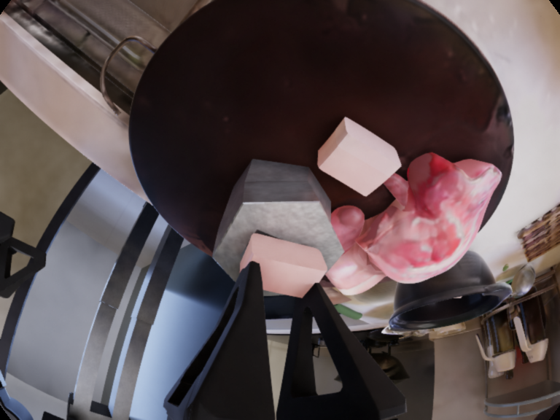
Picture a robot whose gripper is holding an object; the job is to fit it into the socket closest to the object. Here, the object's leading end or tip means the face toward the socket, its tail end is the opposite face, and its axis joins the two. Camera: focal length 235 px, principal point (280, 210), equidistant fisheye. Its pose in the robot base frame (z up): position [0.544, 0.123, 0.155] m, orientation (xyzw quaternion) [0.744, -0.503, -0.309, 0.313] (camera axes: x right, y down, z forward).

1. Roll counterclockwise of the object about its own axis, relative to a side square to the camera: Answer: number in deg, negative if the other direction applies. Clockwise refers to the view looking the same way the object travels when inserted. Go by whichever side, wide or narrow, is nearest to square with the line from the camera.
-30

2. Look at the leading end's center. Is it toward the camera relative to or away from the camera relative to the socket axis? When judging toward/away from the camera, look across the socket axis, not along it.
toward

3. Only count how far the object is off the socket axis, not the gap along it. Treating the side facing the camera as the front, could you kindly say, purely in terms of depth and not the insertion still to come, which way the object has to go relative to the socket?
Toward the back

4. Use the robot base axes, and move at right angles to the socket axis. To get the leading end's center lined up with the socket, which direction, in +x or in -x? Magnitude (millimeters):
2.1 mm -x

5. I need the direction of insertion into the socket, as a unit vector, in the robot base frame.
[-0.47, 0.09, -0.88]

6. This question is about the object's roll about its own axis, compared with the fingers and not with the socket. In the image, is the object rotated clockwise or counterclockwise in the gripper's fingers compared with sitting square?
counterclockwise

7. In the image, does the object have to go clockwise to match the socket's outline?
Yes.
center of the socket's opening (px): (280, 256)
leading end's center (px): (280, 255)
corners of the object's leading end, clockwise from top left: (253, 230), (318, 248), (302, 275), (241, 260)
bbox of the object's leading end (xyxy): [241, 230, 318, 275]
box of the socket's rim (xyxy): [239, 227, 319, 279]
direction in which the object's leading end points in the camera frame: [-0.11, -0.46, 0.88]
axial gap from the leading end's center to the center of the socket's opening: 2.1 mm
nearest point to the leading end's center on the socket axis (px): (280, 258)
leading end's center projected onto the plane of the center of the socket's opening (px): (279, 252)
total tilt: 1°
